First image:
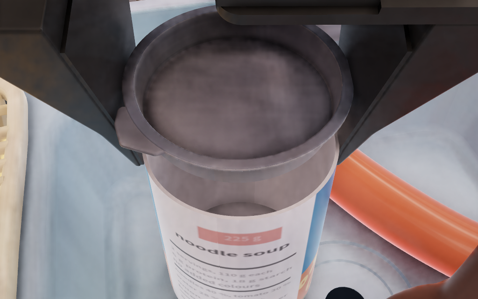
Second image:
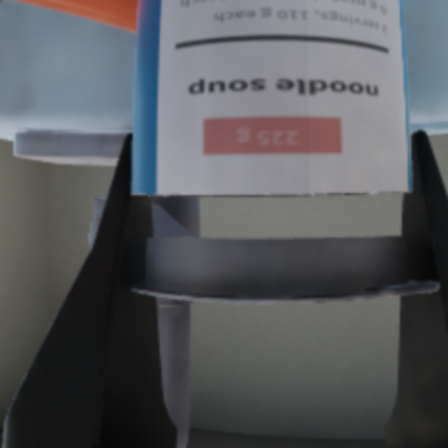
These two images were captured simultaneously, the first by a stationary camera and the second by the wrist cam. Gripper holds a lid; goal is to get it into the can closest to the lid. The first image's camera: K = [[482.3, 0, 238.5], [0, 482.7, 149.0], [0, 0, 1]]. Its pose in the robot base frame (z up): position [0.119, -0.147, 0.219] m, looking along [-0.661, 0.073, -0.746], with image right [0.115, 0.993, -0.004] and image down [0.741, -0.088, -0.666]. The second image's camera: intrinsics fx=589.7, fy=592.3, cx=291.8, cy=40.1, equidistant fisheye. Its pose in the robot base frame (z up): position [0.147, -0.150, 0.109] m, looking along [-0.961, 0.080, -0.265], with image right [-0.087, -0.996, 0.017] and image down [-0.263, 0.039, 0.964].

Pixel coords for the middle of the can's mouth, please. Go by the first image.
(240, 137)
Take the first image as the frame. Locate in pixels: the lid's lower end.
(237, 102)
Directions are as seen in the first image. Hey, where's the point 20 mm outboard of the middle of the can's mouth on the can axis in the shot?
(240, 89)
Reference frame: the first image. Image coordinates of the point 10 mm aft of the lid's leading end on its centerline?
(237, 79)
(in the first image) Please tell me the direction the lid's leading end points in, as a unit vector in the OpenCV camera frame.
[0.00, 0.60, 0.80]
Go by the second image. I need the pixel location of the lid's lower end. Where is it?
(276, 240)
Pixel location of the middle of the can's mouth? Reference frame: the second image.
(272, 195)
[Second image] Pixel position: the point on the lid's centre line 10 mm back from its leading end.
(277, 283)
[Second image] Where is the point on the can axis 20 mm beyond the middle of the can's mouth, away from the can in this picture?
(273, 284)
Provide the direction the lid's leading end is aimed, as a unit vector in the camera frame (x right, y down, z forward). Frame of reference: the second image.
[-0.02, -0.94, 0.35]
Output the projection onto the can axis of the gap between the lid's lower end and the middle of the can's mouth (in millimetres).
10.4
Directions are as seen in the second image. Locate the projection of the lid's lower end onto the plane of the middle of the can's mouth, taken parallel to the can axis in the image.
(275, 195)
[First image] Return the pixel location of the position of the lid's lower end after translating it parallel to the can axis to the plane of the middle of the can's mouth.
(238, 125)
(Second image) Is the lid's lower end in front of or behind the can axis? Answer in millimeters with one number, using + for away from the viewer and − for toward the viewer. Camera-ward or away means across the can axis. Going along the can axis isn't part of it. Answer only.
5.1
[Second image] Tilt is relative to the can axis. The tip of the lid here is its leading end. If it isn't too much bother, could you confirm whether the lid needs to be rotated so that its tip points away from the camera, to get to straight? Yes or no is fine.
No
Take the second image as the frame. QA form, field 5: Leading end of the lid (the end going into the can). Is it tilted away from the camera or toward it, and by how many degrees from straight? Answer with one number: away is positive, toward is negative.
5°
